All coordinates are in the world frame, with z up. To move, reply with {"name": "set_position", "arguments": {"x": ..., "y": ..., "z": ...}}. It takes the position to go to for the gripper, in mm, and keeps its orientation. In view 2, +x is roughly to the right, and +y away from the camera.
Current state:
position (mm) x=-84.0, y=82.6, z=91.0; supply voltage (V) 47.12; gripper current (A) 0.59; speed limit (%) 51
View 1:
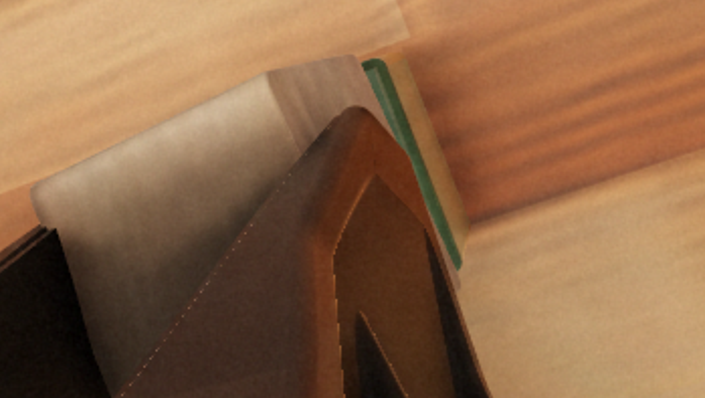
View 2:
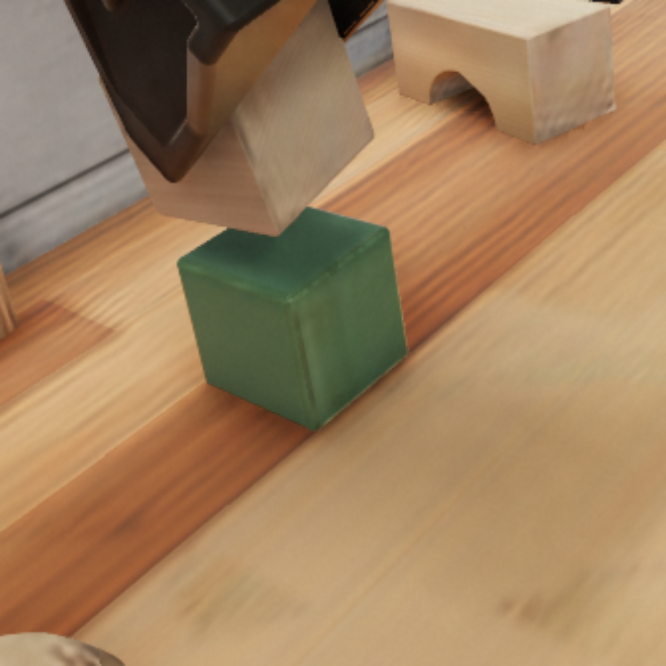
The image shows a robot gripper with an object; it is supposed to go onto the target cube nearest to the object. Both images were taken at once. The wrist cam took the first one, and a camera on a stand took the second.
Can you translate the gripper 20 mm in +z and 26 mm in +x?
{"name": "set_position", "arguments": {"x": -58.0, "y": 82.6, "z": 111.0}}
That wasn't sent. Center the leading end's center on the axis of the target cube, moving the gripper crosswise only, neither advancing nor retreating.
{"name": "set_position", "arguments": {"x": -83.6, "y": 82.4, "z": 91.0}}
